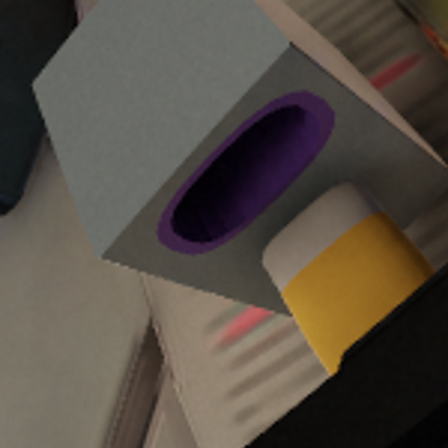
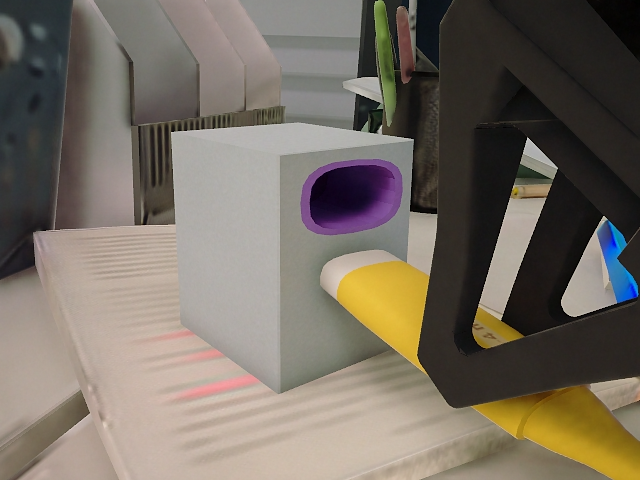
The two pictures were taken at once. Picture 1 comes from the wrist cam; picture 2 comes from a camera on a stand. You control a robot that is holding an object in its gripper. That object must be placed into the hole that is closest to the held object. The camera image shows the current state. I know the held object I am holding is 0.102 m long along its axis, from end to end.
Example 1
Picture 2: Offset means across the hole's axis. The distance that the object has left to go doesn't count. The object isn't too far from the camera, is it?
Yes, it is.
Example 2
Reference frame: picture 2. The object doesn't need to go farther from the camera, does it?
No, it doesn't.
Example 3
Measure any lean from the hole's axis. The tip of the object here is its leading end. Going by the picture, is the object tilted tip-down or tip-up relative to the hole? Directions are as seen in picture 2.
tip-up
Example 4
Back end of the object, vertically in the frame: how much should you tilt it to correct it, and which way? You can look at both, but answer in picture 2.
11.2°, up
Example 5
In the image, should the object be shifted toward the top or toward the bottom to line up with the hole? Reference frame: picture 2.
Toward the top
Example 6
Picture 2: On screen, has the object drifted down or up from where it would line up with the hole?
Down
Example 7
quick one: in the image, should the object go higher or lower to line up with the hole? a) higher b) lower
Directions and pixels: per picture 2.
a
